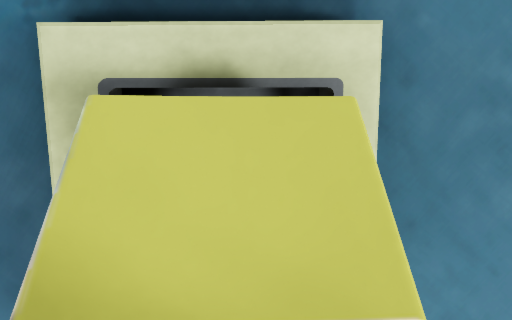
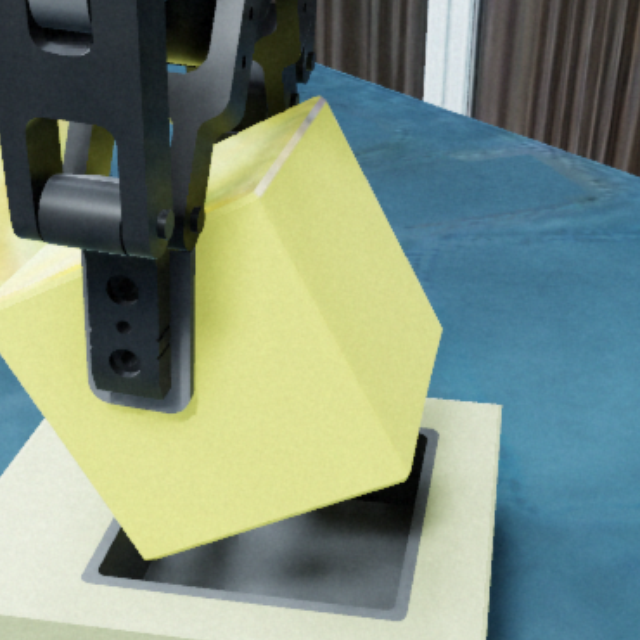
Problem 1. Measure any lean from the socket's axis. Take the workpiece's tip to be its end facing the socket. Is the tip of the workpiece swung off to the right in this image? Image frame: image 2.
Yes.
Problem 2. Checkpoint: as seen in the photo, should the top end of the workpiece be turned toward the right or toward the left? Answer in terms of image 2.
right
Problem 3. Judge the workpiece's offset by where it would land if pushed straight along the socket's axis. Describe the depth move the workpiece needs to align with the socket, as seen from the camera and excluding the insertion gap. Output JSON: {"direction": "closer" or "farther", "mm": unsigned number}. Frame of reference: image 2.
{"direction": "farther", "mm": 1.1}
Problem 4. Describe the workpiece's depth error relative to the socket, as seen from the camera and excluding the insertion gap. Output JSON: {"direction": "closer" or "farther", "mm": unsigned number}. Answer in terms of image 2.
{"direction": "closer", "mm": 1.1}
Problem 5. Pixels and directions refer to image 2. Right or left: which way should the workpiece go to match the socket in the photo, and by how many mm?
Left, 7.6 mm
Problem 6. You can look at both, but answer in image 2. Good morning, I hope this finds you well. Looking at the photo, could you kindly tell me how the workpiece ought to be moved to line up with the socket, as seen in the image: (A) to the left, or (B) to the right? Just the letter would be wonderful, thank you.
A
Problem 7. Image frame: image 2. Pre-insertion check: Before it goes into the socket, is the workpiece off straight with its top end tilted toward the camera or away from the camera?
Its top end is tilted 8° away from the camera.
